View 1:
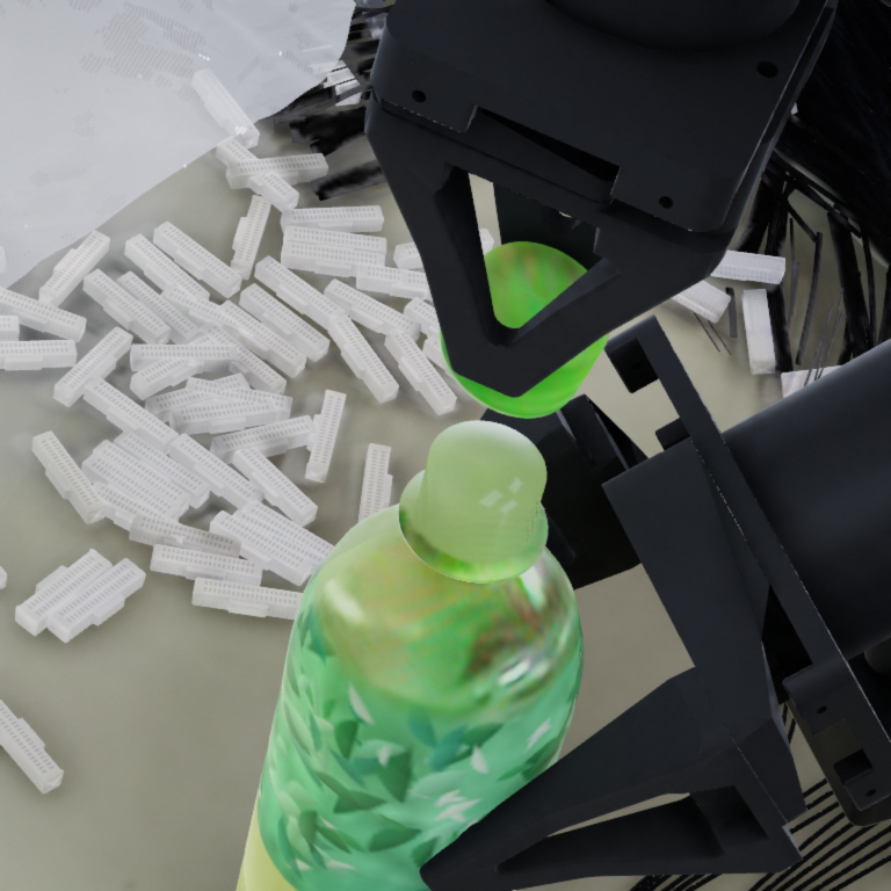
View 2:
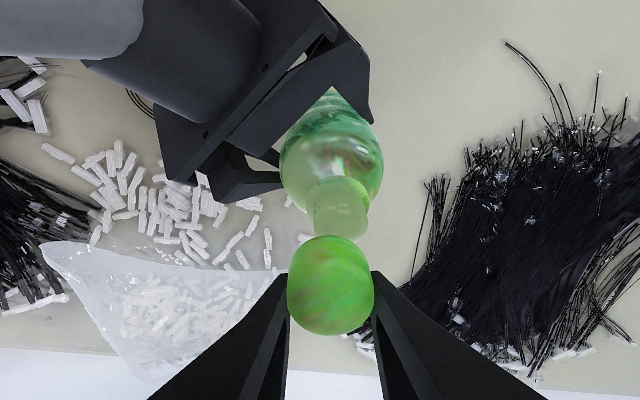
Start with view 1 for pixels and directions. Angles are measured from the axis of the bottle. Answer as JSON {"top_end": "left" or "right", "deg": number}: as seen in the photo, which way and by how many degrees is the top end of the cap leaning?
{"top_end": "right", "deg": 13}
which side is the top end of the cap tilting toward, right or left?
right
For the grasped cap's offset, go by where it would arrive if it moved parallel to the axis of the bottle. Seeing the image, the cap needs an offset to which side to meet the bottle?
The right
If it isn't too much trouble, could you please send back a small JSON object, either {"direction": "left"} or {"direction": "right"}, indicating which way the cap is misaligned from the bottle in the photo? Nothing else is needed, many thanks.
{"direction": "left"}
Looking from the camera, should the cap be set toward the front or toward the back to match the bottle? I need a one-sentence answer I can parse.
It should be set toward the front.
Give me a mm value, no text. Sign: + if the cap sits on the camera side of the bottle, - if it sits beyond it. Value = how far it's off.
-7.2
